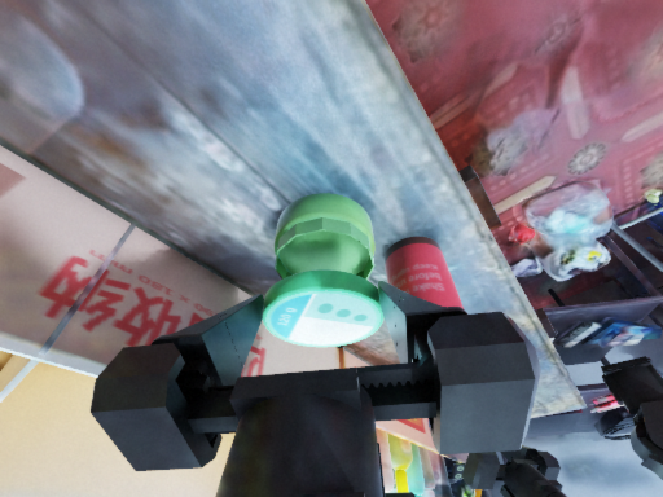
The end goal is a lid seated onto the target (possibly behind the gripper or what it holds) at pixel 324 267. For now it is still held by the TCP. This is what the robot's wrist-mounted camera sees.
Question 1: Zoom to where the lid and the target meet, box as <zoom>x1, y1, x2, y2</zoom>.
<zoom>230, 160, 430, 360</zoom>
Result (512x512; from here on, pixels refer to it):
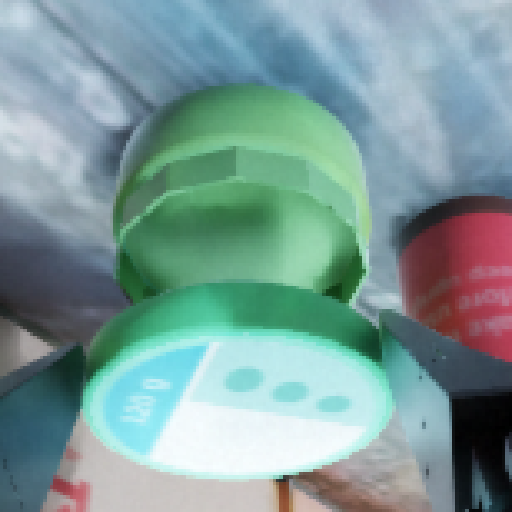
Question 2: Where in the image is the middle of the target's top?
[241, 274]
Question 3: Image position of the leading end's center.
[238, 368]
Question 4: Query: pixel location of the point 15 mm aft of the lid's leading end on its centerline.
[239, 413]
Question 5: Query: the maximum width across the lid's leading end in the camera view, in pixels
298 px
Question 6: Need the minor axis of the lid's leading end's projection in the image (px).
159 px
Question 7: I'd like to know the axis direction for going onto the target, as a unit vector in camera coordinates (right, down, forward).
[-0.01, -0.71, 0.71]
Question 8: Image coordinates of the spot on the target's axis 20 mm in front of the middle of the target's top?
[241, 324]
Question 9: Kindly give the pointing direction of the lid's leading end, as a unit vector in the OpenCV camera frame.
[-0.02, -0.74, 0.67]
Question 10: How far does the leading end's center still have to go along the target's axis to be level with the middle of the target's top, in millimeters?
30.0 mm
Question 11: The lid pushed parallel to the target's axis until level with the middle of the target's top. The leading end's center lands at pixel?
[239, 290]
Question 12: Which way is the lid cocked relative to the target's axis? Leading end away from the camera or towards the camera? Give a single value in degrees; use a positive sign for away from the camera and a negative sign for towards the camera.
-3
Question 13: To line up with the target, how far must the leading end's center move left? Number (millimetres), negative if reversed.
-0.5
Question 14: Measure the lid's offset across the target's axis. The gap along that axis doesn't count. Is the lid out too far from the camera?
Yes
